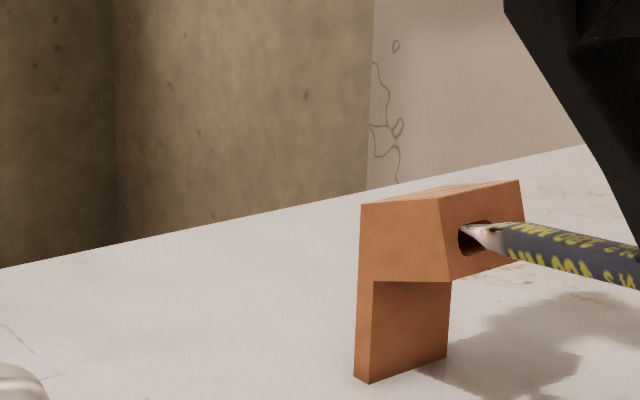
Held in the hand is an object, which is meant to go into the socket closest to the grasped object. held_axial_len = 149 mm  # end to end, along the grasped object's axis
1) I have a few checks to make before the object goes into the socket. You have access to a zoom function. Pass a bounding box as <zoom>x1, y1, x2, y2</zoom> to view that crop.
<zoom>390, 70, 640, 320</zoom>
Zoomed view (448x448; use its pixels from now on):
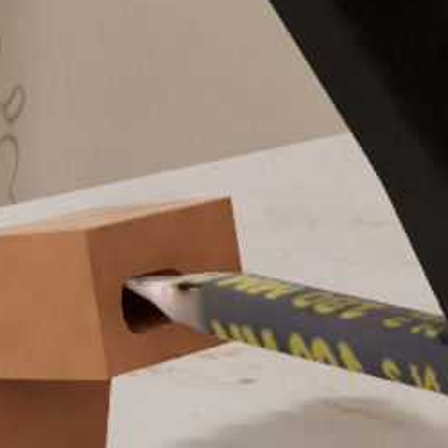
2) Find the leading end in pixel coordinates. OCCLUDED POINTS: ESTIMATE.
(136, 282)
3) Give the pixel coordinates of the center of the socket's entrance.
(155, 301)
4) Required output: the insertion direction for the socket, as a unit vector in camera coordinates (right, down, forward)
[-0.60, 0.05, 0.80]
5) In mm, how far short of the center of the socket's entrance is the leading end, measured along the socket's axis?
4.1 mm
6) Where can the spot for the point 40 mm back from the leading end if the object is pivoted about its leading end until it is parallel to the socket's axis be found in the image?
(344, 272)
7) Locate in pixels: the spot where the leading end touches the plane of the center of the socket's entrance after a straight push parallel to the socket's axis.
(117, 282)
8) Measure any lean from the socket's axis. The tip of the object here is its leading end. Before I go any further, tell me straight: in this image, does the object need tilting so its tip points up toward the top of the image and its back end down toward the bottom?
No
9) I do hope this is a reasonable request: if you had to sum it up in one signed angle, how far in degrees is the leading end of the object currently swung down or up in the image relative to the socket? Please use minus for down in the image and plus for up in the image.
+12°
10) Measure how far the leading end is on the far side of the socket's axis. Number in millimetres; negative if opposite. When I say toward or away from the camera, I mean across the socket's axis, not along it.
-8.0
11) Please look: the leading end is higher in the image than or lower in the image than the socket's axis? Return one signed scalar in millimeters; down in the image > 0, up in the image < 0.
-3.1
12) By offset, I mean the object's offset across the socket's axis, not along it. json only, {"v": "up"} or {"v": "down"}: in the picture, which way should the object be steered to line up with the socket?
{"v": "down"}
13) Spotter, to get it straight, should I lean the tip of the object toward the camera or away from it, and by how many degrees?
Away from the camera, 2°
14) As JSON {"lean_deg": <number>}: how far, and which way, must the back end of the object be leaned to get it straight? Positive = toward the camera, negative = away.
{"lean_deg": 2}
